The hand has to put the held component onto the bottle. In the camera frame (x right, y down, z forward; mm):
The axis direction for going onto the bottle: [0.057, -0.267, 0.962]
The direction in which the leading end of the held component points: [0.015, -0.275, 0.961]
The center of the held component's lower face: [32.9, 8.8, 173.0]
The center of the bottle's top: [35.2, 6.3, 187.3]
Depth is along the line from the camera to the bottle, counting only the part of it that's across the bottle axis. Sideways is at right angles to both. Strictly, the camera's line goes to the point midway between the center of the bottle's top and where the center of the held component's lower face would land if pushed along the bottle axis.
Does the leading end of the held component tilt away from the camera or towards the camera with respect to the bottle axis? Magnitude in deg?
1° towards

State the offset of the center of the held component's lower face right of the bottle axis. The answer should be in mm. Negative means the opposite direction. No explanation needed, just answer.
-1

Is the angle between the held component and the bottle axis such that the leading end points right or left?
left
